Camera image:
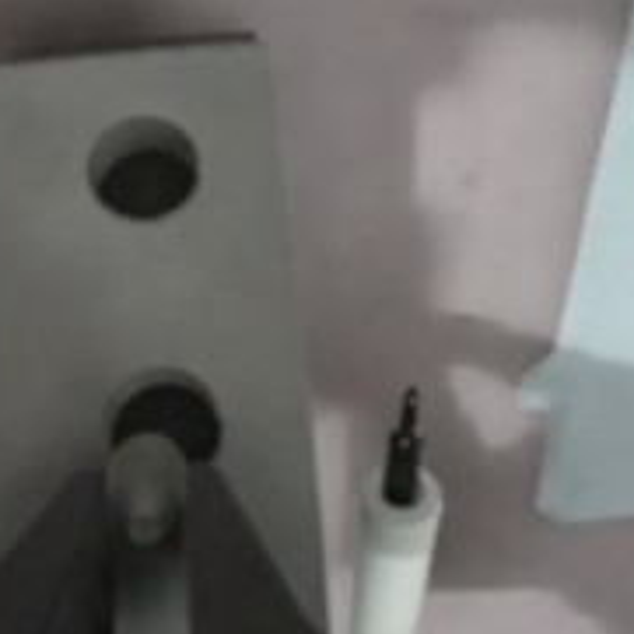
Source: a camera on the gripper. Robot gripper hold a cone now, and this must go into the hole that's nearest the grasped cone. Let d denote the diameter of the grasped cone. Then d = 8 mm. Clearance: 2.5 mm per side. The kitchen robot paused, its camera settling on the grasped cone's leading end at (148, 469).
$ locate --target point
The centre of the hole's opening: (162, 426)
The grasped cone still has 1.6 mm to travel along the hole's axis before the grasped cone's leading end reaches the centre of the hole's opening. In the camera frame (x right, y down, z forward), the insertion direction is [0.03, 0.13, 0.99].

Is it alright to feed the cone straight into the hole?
No. Swing the cone's back end 25° up in the image, pivoting on its leading end. Move the cone 4.8 mm up in the image. Then guide it straight in.
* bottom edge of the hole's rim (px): (161, 487)
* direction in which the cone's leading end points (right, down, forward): [-0.01, -0.30, 0.95]
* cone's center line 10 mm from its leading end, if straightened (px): (141, 459)
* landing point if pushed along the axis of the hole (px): (149, 471)
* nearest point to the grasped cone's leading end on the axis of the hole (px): (161, 424)
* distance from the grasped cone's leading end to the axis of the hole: 5.0 mm
